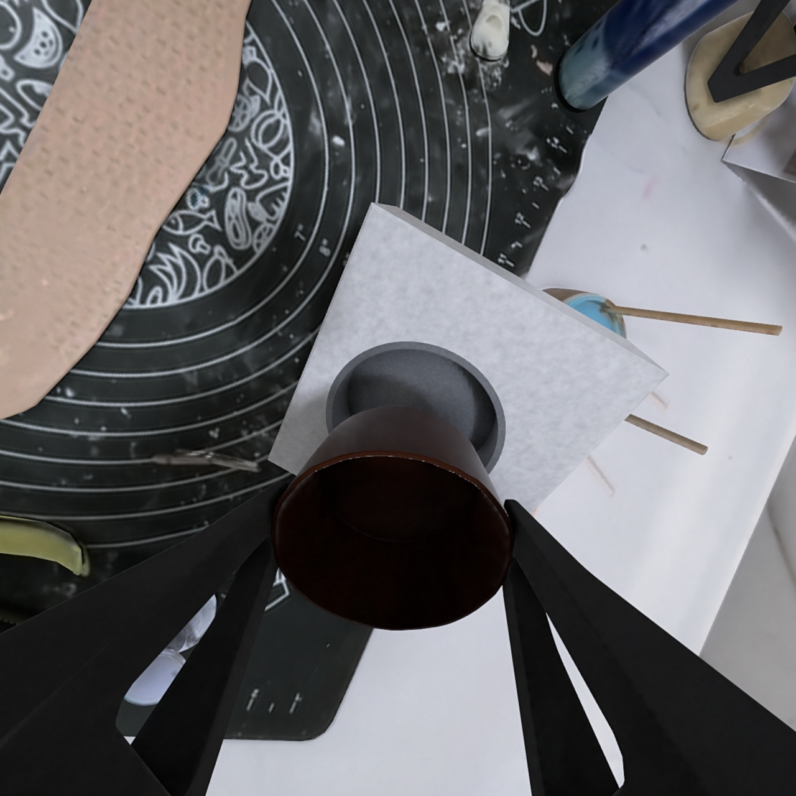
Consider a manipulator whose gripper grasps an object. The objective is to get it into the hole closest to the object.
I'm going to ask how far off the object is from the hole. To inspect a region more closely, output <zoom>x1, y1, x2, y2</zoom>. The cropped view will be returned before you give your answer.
<zoom>270, 280, 660, 670</zoom>
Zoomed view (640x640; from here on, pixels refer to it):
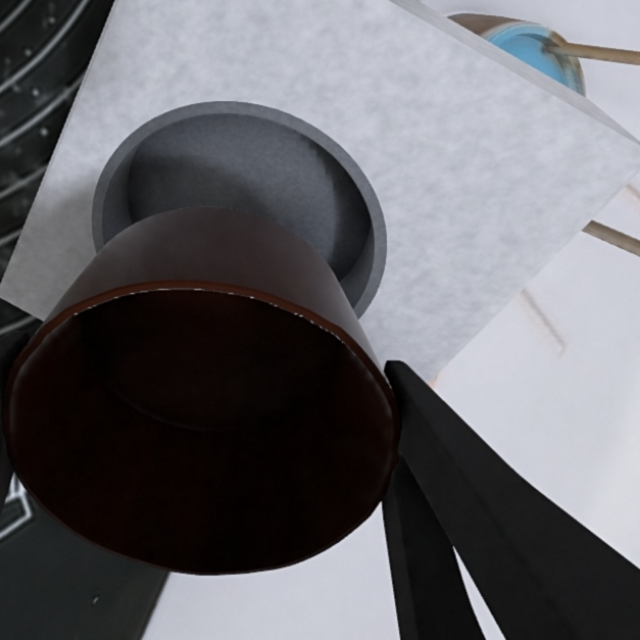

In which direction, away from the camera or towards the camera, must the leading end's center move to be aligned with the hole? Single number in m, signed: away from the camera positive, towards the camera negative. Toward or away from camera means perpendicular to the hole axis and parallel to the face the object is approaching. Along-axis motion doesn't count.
-0.010

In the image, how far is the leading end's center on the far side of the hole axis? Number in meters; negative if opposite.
0.010

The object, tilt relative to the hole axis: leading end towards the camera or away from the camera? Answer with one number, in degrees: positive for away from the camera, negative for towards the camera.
2

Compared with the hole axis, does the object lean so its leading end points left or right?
Left

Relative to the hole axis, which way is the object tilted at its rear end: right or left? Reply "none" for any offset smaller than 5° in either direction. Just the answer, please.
Right

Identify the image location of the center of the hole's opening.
(232, 245)

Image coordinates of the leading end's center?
(210, 324)

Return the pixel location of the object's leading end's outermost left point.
(79, 289)

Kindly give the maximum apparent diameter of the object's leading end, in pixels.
270 px

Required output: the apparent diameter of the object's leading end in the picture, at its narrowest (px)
218 px

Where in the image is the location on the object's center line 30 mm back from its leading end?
(198, 439)

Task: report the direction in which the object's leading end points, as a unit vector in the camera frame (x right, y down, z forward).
[0.07, -0.43, 0.90]

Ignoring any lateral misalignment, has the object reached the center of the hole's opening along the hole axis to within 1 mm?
No

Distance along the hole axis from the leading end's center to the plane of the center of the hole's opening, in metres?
0.016 m

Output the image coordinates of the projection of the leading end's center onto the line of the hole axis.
(217, 285)

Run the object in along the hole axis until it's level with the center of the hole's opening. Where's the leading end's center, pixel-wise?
(225, 281)
